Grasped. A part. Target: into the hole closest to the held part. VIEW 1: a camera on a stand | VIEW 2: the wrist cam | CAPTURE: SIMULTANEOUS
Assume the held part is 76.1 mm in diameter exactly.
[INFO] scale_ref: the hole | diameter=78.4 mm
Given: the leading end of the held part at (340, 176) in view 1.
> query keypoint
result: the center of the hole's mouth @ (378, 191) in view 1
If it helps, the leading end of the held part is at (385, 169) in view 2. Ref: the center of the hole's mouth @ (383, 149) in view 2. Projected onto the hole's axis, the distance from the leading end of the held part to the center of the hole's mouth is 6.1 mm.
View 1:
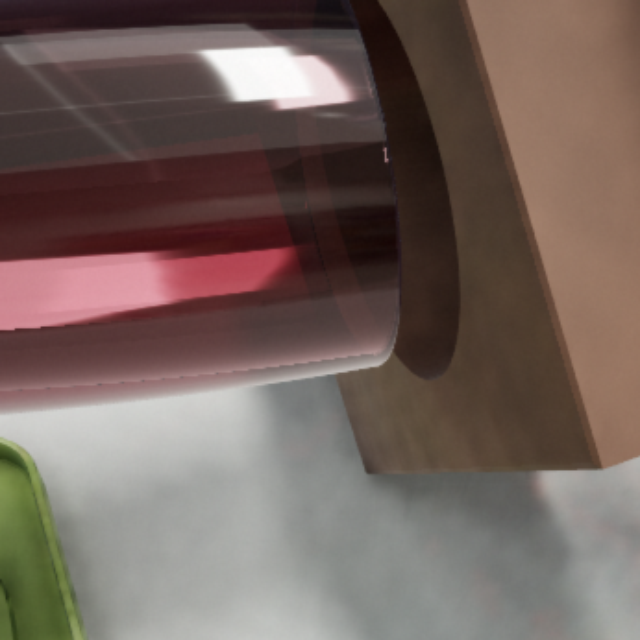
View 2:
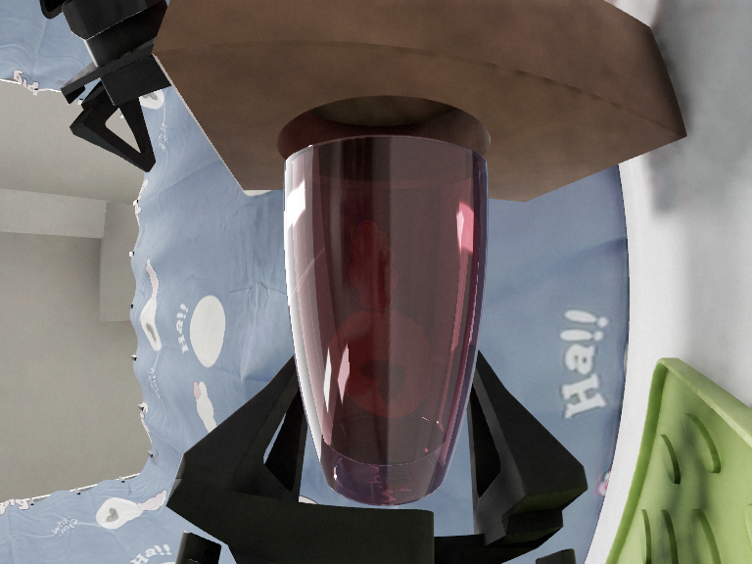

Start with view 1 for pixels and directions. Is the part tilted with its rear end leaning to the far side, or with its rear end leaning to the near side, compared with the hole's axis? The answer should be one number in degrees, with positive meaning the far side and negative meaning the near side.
1

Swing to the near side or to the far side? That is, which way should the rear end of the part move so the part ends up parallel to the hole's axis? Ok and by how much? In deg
Near side, 1 degree

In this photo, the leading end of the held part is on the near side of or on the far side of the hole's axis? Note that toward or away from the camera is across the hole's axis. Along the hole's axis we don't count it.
Far side

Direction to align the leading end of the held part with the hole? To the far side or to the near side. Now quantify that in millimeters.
Near side, 3 mm
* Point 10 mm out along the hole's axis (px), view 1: (329, 200)
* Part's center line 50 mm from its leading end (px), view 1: (55, 201)
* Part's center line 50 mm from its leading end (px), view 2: (385, 301)
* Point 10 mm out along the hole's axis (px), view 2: (384, 174)
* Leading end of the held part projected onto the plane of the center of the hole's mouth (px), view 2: (385, 154)
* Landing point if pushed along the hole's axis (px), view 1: (369, 171)

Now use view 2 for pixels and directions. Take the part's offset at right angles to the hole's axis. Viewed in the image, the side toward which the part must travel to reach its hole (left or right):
Left

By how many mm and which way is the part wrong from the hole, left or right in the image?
1 mm right
